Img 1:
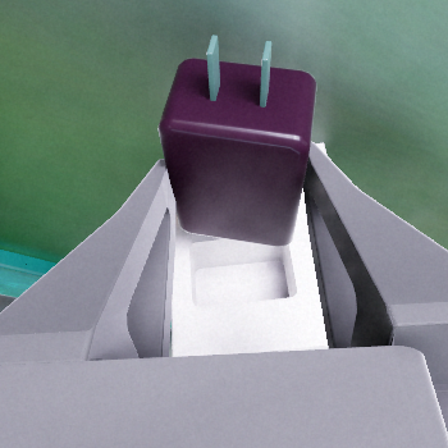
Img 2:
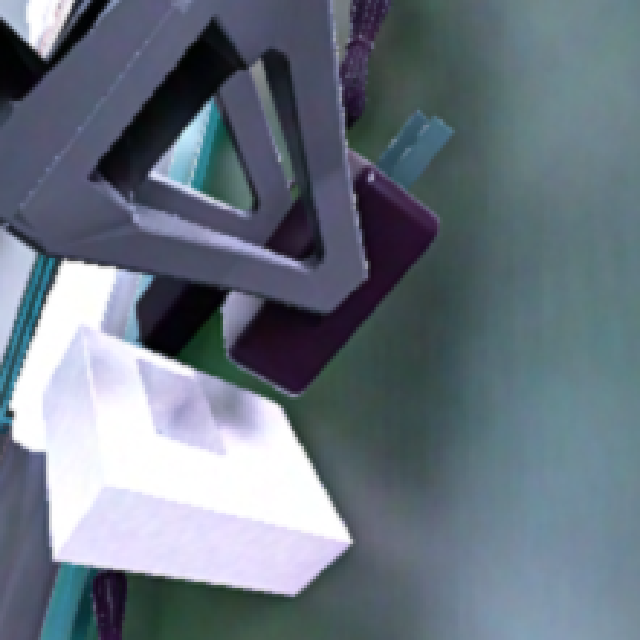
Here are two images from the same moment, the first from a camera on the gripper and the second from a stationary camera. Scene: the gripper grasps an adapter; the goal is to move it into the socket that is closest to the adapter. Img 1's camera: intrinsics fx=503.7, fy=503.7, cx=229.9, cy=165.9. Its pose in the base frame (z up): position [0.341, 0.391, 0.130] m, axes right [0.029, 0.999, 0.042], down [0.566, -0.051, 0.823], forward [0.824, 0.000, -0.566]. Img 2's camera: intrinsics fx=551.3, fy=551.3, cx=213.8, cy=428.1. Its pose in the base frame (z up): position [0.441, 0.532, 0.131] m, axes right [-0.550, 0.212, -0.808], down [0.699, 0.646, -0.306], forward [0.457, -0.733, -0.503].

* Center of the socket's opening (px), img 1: (241, 269)
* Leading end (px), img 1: (240, 210)
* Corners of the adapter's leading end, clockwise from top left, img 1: (198, 174), (294, 187), (286, 250), (183, 234)
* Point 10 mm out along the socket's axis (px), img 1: (241, 258)
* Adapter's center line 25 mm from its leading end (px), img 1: (240, 170)
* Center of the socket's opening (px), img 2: (180, 405)
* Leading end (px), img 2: (254, 353)
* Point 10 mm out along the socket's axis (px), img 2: (196, 382)
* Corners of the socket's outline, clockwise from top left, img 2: (135, 356), (199, 381), (229, 457), (156, 435)
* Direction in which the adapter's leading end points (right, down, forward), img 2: [-0.55, 0.69, 0.47]
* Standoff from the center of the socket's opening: 27 mm
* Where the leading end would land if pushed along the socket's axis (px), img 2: (207, 416)
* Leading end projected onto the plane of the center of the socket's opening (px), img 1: (241, 244)
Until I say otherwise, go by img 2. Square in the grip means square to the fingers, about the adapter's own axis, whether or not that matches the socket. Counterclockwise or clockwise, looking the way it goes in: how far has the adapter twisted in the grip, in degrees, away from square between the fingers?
clockwise, 12.1 degrees
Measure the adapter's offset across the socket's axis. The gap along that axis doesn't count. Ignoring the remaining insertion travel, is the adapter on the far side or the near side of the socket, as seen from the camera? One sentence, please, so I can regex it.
It is on the far side.
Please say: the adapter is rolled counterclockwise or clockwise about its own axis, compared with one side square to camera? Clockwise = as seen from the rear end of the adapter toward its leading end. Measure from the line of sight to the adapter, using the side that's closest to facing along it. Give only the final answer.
Counterclockwise
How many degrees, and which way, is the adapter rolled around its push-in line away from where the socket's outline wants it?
16.0° clockwise.
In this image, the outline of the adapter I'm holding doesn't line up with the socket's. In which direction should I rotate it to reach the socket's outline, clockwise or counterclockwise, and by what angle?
Counterclockwise, 16.0°.
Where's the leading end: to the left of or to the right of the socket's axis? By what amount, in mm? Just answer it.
9 mm right
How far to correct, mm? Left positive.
9 mm
